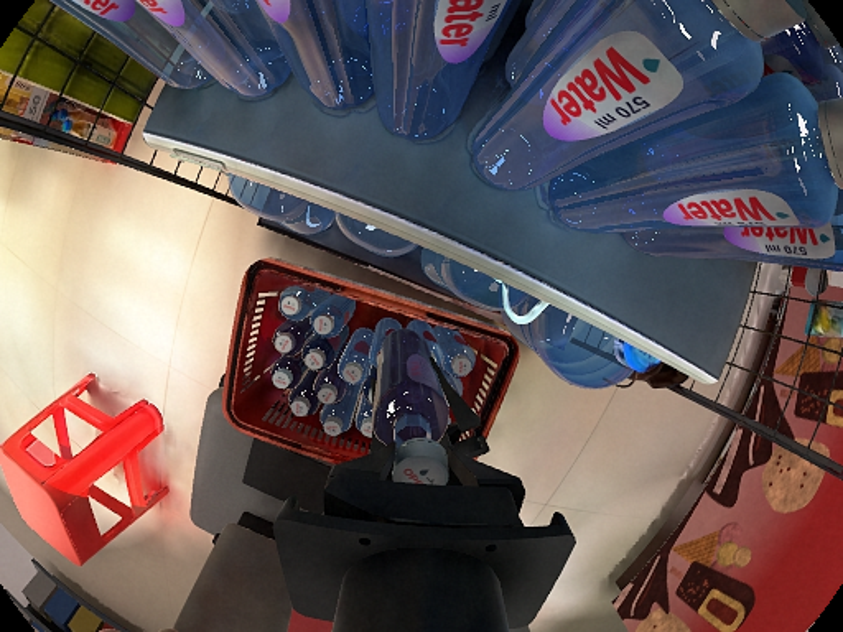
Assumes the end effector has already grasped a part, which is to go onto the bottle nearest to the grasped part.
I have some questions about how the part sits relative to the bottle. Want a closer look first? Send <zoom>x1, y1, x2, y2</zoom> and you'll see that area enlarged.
<zoom>340, 350, 510, 520</zoom>
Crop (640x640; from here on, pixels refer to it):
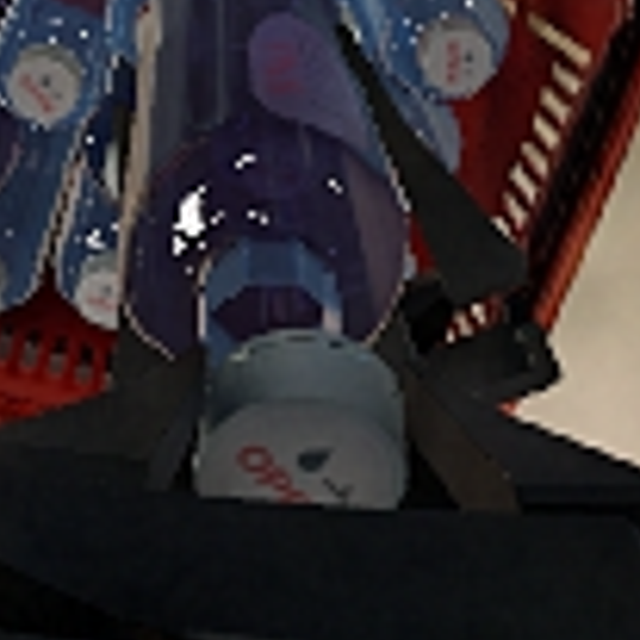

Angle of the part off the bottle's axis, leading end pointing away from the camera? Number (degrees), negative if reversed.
1
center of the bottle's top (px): (270, 336)
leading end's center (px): (302, 411)
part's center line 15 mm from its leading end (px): (300, 465)
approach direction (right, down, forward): [-0.08, -0.18, 0.98]
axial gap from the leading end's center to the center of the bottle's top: 29.2 mm
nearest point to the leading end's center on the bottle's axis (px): (280, 426)
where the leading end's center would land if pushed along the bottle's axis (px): (290, 322)
